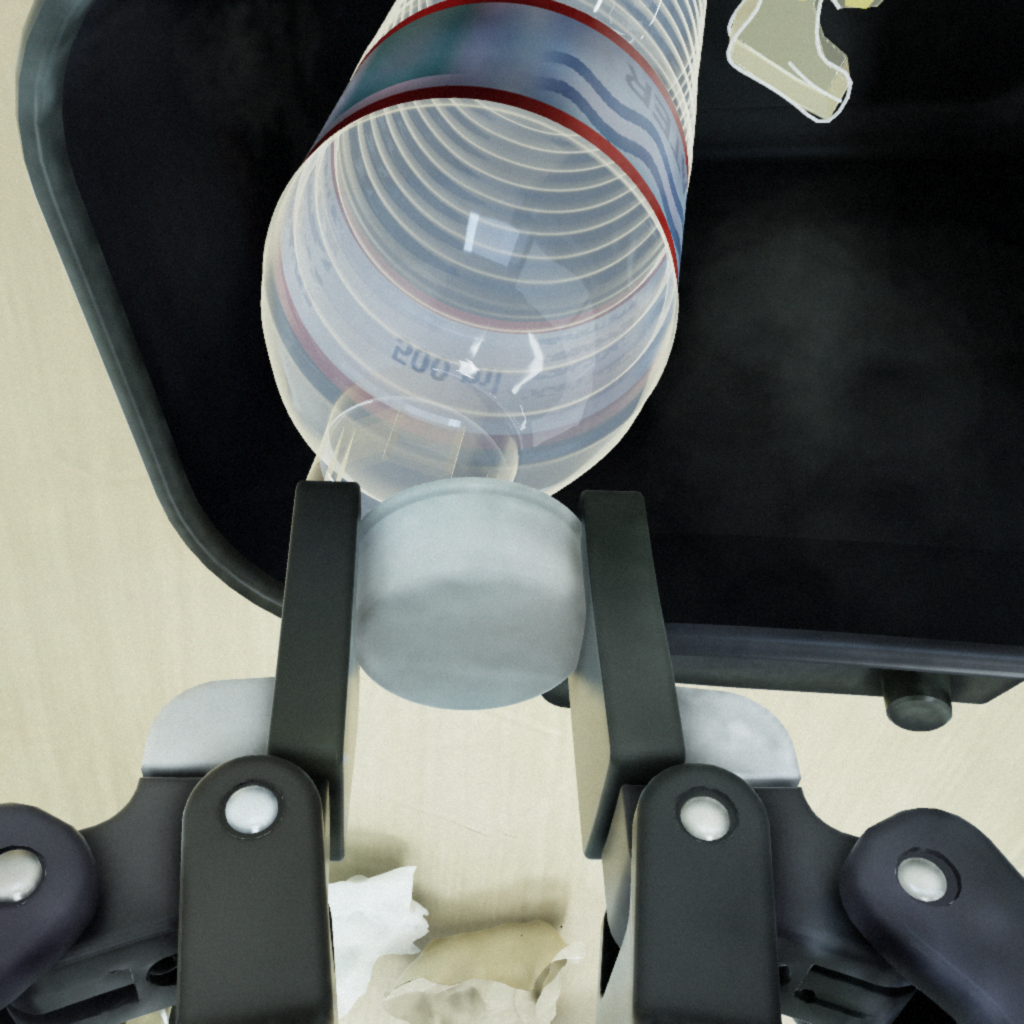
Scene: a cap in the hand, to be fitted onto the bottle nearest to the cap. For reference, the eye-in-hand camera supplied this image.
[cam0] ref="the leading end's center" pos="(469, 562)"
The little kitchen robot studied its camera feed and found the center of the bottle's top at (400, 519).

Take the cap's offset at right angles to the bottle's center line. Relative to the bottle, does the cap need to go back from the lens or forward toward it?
Back from the lens, 4.7 mm.

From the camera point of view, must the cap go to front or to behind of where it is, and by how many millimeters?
To behind, 4.7 mm

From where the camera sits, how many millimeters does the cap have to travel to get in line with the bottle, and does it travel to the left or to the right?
9.5 mm, to the left

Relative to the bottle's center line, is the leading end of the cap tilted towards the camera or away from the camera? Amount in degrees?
Towards, 1°

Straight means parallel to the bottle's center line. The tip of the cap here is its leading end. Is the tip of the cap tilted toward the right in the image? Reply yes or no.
no

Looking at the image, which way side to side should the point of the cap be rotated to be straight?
Right

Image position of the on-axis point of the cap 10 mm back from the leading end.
(471, 630)

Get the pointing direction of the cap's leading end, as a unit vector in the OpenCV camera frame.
[-0.04, -0.73, 0.68]

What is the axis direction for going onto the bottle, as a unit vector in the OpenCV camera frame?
[0.15, -0.68, 0.72]

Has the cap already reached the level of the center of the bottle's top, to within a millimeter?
No

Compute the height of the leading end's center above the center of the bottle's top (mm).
8.3 mm

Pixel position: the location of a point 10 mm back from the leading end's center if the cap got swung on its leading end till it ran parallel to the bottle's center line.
(453, 626)

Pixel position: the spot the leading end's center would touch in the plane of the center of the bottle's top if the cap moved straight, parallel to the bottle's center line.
(481, 514)

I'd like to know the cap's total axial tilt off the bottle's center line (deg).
12°
